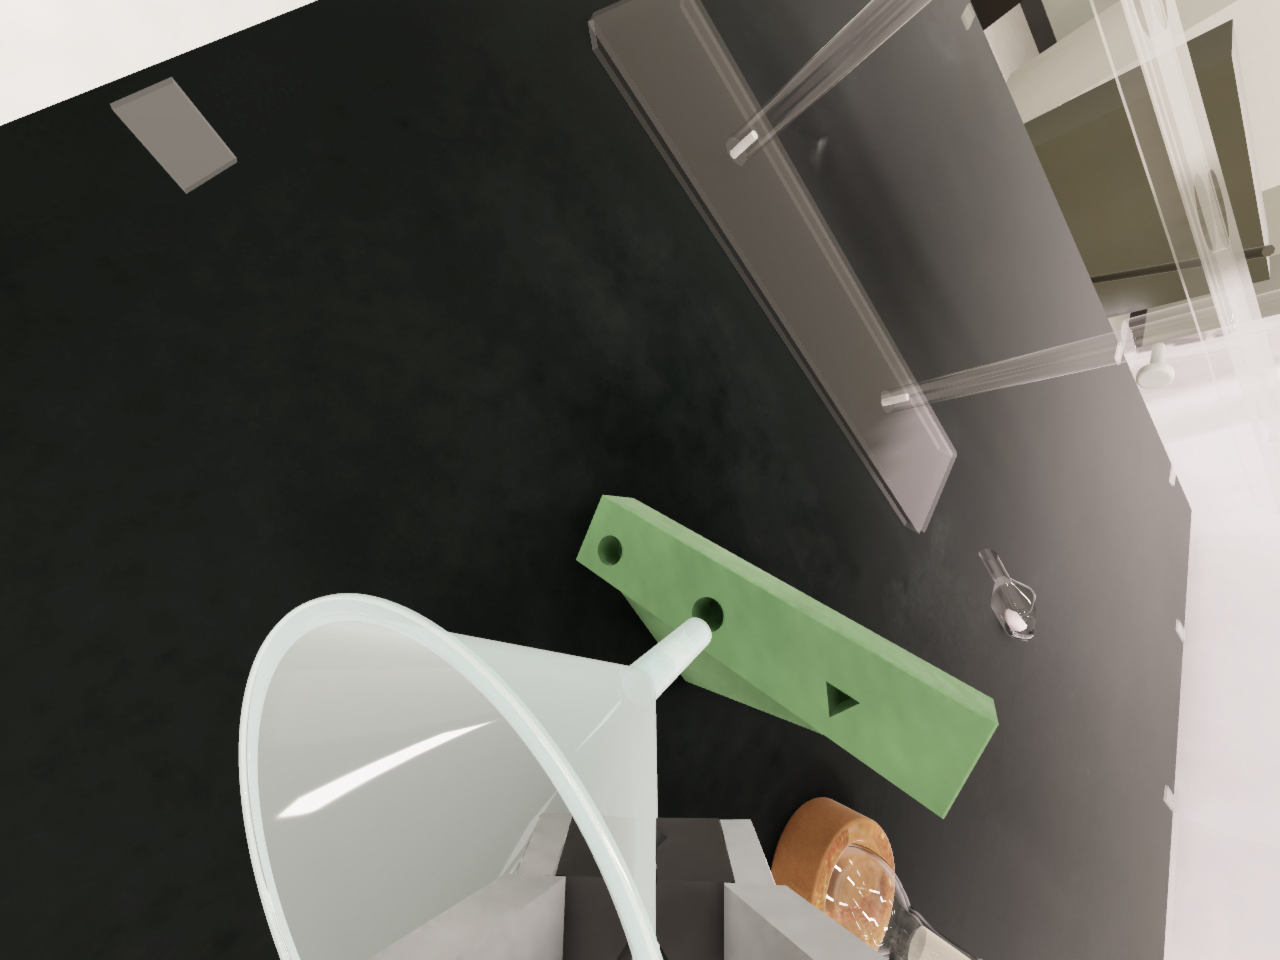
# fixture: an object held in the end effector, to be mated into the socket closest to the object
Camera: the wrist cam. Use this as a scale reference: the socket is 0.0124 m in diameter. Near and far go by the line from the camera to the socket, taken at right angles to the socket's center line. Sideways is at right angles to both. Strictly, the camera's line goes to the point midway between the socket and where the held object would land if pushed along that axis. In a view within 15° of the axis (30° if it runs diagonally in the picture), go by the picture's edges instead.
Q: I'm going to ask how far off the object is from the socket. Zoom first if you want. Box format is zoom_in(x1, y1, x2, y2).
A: zoom_in(620, 580, 770, 730)
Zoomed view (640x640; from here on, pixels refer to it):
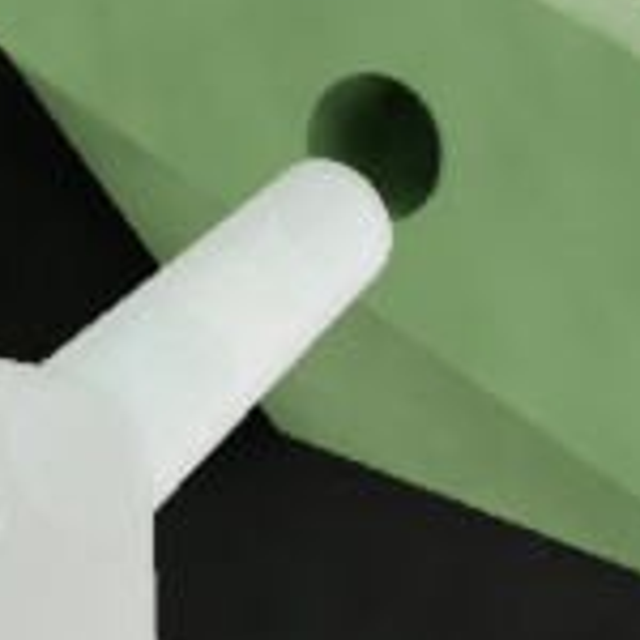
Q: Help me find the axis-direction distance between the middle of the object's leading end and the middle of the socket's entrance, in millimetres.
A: 14 mm
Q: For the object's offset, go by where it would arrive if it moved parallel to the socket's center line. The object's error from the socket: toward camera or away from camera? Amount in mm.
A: Toward camera, 1 mm.
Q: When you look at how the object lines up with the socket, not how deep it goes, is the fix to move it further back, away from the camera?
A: Yes
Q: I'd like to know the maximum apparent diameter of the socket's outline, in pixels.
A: 154 px
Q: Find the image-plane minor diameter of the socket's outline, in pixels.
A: 131 px
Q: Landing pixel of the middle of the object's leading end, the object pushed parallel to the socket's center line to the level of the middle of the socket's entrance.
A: (404, 195)
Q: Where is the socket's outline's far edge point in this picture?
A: (311, 169)
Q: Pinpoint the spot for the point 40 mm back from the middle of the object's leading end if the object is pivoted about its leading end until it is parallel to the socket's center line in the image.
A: (43, 333)
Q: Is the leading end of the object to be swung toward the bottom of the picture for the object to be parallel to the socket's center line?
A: yes
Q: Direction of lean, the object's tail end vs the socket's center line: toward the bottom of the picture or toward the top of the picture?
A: down
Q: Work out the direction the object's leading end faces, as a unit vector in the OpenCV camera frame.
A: [0.50, -0.09, 0.86]
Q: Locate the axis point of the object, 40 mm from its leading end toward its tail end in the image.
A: (71, 459)
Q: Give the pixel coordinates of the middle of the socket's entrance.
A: (373, 147)
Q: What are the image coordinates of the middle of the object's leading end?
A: (329, 223)
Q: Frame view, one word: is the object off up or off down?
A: down
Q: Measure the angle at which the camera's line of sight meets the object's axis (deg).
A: 32 degrees
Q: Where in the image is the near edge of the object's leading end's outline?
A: (384, 205)
